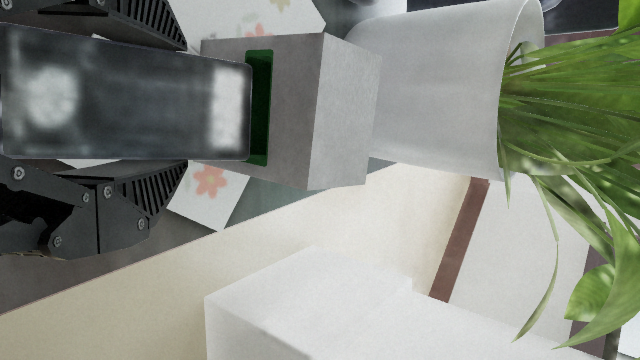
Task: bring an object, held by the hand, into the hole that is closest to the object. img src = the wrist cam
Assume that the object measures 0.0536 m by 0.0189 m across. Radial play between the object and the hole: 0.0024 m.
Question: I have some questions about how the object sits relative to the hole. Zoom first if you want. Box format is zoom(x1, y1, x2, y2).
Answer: zoom(0, 0, 350, 350)
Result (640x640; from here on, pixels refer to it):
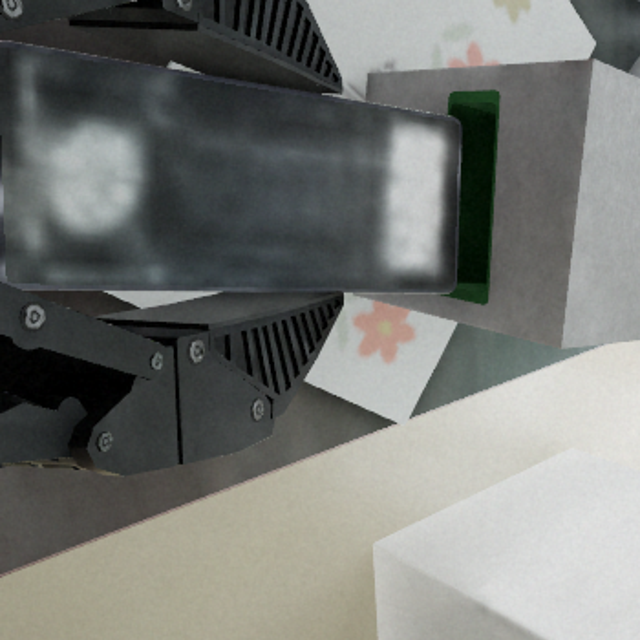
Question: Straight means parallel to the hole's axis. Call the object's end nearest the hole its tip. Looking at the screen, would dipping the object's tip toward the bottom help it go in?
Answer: Yes
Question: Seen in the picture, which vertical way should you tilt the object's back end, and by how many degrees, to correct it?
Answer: Up, 2°
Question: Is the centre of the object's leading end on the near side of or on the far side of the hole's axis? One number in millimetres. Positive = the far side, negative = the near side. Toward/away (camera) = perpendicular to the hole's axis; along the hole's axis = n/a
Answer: 3
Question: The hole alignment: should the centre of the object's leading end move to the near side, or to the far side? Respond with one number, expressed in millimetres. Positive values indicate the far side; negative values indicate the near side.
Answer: -3
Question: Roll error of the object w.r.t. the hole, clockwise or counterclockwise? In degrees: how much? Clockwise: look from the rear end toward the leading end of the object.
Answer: 1 deg counterclockwise
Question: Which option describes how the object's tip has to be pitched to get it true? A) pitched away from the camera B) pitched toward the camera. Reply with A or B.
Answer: A
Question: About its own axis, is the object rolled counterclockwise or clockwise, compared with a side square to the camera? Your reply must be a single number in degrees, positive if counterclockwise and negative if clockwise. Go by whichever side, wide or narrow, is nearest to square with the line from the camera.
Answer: 0
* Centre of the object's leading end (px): [449, 206]
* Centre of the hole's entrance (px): [468, 197]
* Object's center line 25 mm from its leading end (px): [371, 199]
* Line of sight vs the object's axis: 65 deg
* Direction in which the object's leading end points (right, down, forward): [0.80, -0.02, 0.59]
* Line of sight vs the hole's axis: 48 deg
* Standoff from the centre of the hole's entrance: 4 mm
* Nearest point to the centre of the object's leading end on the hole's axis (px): [457, 195]
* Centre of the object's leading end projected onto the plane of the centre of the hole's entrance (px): [459, 207]
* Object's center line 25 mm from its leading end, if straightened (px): [383, 198]
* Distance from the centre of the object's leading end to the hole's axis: 5 mm
